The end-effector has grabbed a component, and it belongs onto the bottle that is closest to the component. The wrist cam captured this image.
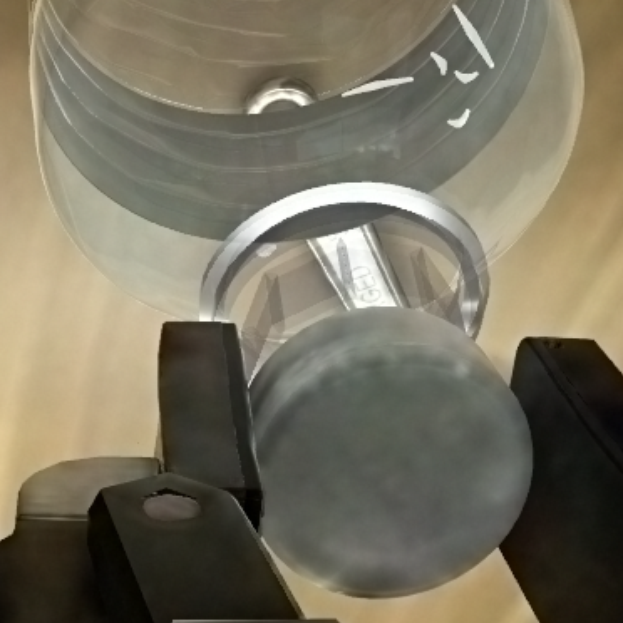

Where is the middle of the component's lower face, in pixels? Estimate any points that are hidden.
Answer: [369, 432]

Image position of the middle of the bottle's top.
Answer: [357, 370]

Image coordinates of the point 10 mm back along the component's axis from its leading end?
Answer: [387, 481]

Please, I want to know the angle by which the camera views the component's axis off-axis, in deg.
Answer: 28°

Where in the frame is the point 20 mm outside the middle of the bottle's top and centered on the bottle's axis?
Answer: [386, 523]

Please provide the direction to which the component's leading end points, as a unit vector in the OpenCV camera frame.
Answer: [0.04, -0.46, 0.89]

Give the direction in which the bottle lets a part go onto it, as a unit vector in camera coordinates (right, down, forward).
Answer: [0.02, -0.73, 0.68]

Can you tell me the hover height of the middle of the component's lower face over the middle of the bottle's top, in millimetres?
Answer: 6.2 mm

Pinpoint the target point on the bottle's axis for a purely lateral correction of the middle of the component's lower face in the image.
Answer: [366, 414]

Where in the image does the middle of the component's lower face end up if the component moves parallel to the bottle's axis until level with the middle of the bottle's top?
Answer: [361, 388]

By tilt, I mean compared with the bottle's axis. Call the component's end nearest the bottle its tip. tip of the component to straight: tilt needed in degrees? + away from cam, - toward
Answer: -19°

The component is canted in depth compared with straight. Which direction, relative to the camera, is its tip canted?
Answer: Away from the camera

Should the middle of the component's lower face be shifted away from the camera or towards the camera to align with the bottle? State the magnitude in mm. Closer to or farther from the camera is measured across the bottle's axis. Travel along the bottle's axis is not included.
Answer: Towards, 2.6 mm

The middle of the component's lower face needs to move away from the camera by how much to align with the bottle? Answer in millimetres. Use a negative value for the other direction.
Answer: -2.6

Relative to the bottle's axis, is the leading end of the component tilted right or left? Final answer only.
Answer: Left

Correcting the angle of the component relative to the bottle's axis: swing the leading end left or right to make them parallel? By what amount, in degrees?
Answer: Right, 4°

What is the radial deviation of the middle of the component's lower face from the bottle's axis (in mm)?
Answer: 2.6 mm
